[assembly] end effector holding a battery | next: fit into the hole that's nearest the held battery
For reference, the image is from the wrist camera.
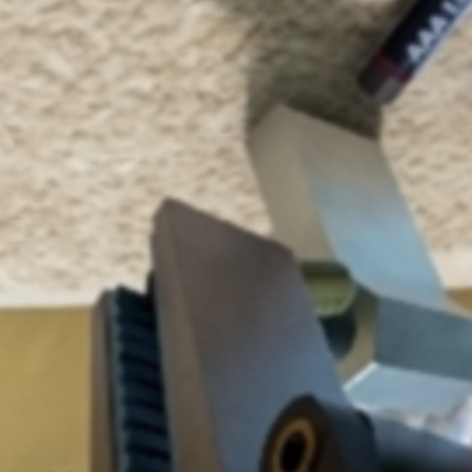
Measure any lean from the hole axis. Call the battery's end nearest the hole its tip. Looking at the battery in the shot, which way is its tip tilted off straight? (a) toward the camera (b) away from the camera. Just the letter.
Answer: b

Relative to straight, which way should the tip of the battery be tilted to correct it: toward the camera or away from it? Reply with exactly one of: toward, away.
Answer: toward

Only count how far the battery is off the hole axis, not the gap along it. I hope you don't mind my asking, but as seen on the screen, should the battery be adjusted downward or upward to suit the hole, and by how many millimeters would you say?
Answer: Downward, 8.4 mm

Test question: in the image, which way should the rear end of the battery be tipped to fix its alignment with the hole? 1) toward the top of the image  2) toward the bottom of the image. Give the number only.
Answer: 1
